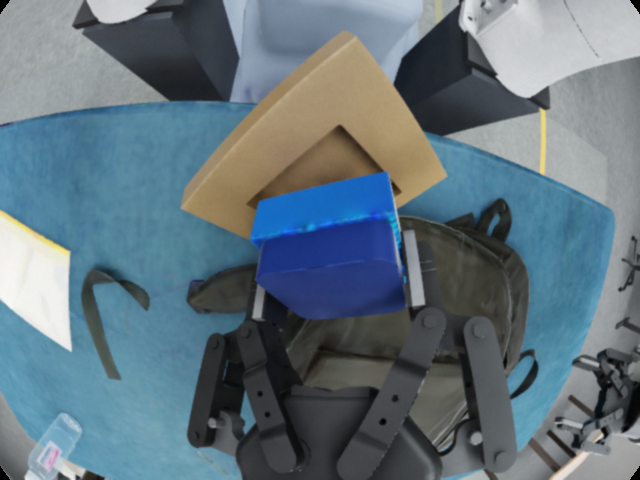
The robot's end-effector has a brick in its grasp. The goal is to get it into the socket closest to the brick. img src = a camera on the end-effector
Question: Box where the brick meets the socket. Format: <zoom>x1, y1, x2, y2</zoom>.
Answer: <zoom>160, 40, 500, 380</zoom>
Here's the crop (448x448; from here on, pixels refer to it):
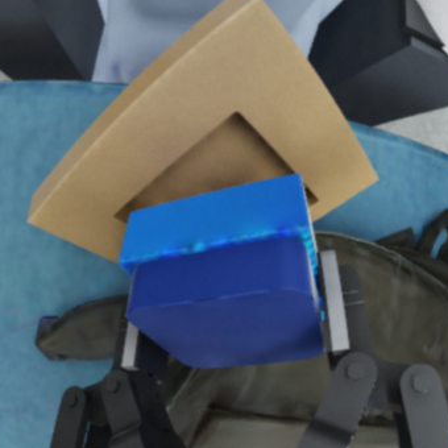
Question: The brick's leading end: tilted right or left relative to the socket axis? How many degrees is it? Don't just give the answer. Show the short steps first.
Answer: Leading end at (236, 244)
30 mm back along its center line: (235, 311)
If it were straight, that would be at (255, 308)
The difference has a component of 20.1 px left
At about 2.78 px/mm, that's 20.1 / 2.78 = 7.2 mm
Its rear end leans asin(7.2 / 30) = 14° that way, so its leading end points right
Answer: right, 14 degrees
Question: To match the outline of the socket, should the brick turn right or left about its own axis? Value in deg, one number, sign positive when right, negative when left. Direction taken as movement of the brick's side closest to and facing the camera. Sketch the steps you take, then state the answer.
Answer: Across its leading end, its midline runs from (166, 257) to (313, 230)
Matched to the socket, that would run from (180, 270) to (304, 214)
So it's rolled about 19° right
Answer: -19
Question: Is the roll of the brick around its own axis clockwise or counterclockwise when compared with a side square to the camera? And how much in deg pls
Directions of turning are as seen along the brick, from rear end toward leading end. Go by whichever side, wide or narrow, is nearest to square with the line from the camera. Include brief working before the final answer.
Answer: Across its leading end, its midline runs from (166, 257) to (313, 230)
Square to the camera, that would run from (159, 244) to (312, 245)
So it's rolled about 18° counterclockwise
Answer: counterclockwise, 18 degrees
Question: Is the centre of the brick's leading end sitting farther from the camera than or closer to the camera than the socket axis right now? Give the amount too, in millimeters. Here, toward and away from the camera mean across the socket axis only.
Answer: farther, 0.3 mm
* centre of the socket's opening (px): (222, 206)
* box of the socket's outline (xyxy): [112, 110, 319, 270]
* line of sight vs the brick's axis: 53 degrees
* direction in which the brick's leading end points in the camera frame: [0.05, -0.83, 0.56]
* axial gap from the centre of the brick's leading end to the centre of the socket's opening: 22.4 mm
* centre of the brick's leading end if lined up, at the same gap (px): (234, 244)
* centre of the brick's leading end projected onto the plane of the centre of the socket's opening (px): (224, 206)
